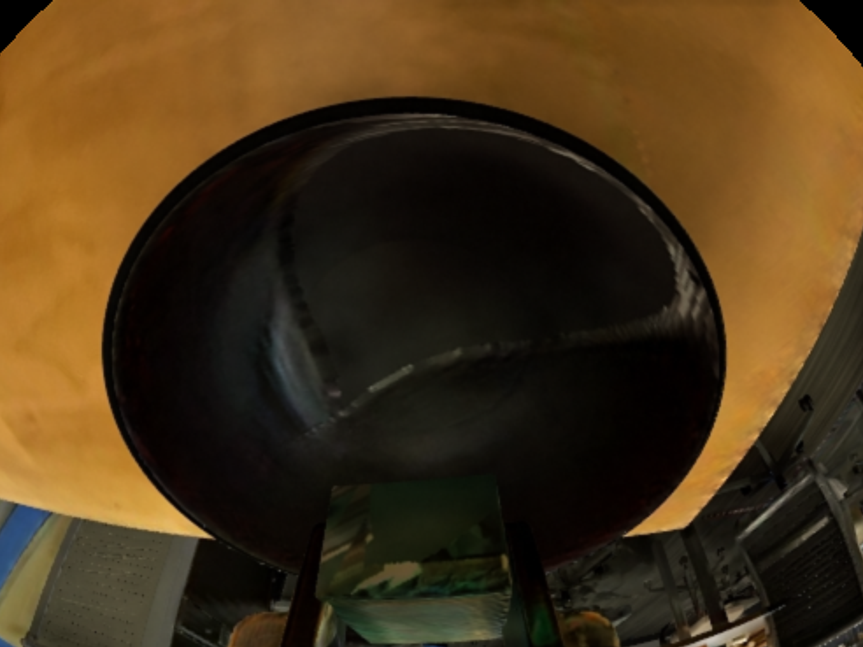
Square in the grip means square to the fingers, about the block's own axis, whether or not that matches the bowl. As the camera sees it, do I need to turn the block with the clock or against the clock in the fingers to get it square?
with
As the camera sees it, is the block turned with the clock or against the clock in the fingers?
against
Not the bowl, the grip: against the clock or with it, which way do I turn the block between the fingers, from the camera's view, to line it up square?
with
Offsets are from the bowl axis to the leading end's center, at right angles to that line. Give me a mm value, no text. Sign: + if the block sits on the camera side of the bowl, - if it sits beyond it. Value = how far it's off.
-8.5
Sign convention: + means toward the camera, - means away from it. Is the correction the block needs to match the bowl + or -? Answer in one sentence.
The correction is +.
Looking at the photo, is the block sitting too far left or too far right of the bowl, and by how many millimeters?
Too far right, 2.7 mm
